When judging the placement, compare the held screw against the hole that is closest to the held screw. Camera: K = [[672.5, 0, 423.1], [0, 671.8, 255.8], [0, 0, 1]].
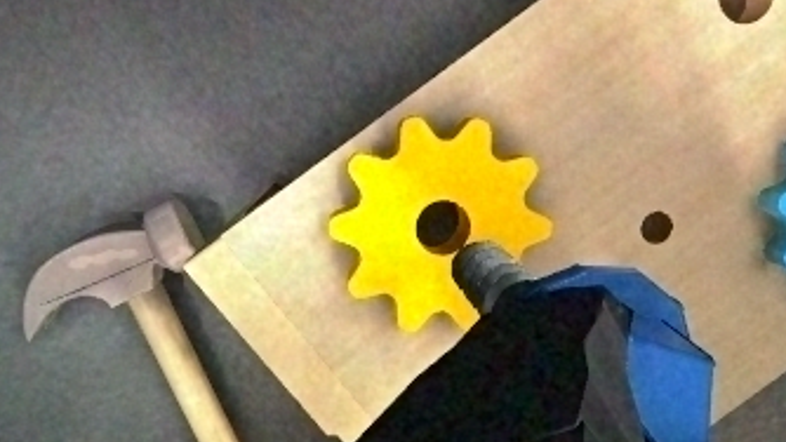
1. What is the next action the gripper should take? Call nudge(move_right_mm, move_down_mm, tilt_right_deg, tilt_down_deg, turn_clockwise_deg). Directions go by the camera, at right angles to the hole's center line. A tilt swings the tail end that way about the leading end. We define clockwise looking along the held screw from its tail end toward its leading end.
nudge(-1.8, -2.8, -7, -9, 0)

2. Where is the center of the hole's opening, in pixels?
(443, 228)

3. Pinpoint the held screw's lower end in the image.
(475, 266)

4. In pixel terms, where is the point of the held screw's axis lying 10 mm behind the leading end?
(493, 285)

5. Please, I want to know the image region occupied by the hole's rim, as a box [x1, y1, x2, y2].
[415, 200, 470, 255]

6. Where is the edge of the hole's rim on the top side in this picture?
(443, 200)

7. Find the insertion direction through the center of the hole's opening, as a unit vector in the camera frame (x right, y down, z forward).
[-0.13, -0.21, 0.97]

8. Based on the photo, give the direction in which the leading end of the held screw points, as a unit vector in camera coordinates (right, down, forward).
[-0.25, -0.35, 0.90]

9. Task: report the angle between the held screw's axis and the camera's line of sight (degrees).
29

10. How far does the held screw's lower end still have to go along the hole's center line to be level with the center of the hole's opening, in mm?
Can't tell exactly when looking along the axis: probably 19 to 36 mm. A look from the side would help.

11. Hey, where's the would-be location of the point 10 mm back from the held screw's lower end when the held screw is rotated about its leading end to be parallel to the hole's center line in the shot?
(487, 277)

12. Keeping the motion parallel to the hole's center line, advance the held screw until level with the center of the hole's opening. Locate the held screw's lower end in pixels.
(450, 239)

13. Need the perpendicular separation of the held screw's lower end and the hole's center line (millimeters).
3
